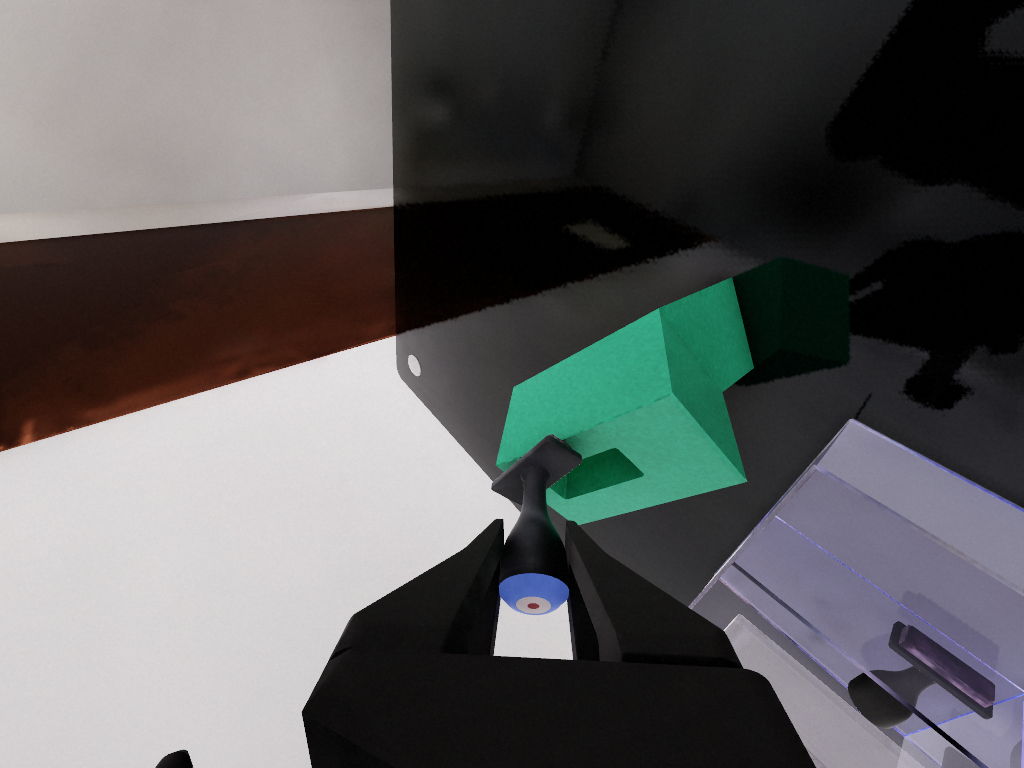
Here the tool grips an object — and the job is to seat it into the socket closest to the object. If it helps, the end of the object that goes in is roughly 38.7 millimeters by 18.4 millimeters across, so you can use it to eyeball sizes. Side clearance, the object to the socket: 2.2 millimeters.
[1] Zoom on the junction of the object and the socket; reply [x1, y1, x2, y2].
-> [330, 300, 730, 700]
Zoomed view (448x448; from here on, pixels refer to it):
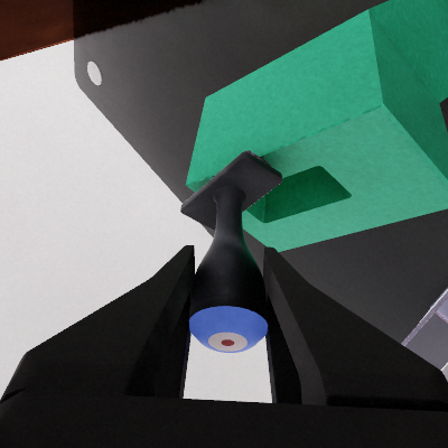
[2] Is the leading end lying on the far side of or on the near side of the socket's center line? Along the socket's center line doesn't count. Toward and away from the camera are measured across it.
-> near side
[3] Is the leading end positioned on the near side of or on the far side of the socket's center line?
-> near side
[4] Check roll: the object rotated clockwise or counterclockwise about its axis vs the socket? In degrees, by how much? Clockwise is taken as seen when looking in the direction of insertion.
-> 11° counterclockwise
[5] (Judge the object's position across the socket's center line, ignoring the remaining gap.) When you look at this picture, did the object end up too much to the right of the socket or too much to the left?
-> left
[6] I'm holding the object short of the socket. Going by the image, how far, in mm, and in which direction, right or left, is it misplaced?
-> 23.4 mm, left
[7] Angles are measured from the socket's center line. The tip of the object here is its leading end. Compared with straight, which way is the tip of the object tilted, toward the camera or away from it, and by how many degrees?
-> Away from the camera, 8°
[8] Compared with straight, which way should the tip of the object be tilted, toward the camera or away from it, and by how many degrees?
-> Toward the camera, 8°
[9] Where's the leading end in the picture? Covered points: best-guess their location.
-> x=229, y=179
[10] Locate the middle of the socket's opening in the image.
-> x=289, y=197
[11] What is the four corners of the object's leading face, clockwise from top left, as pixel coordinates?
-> x=190, y=195, x=246, y=147, x=272, y=163, x=215, y=209
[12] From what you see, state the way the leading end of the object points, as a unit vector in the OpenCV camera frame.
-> [0.06, -0.59, 0.80]
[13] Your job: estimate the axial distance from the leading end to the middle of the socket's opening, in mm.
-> 3.9
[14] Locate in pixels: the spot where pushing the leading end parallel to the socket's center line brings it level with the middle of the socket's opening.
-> x=231, y=171
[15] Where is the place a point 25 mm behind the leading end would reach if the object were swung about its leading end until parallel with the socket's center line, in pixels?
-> x=220, y=240
